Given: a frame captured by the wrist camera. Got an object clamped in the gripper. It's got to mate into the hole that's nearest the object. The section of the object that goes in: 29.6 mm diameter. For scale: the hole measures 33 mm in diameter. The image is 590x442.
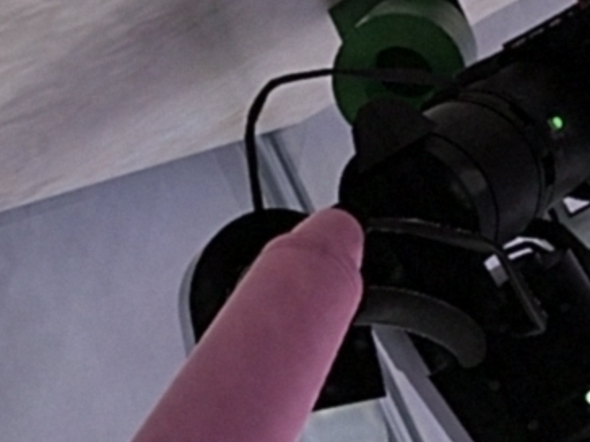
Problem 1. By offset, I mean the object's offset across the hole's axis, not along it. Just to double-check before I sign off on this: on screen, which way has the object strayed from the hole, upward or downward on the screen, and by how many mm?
Upward, 5 mm
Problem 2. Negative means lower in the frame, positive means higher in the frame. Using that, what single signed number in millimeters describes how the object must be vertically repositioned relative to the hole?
-5 mm
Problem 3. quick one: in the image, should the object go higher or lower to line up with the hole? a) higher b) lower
b
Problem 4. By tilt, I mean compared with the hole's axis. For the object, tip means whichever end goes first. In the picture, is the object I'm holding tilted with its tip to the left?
No
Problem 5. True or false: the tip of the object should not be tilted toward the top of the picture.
True
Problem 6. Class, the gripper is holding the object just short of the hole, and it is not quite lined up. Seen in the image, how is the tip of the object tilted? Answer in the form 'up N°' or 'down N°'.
up 8.9°
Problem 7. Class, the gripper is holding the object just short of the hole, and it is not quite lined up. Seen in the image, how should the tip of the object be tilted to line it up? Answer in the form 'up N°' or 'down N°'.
down 8.9°
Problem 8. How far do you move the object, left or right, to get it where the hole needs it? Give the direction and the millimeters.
12 mm left
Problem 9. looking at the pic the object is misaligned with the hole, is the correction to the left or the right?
to the left
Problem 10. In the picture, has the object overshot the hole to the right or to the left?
It has overshot to the right.
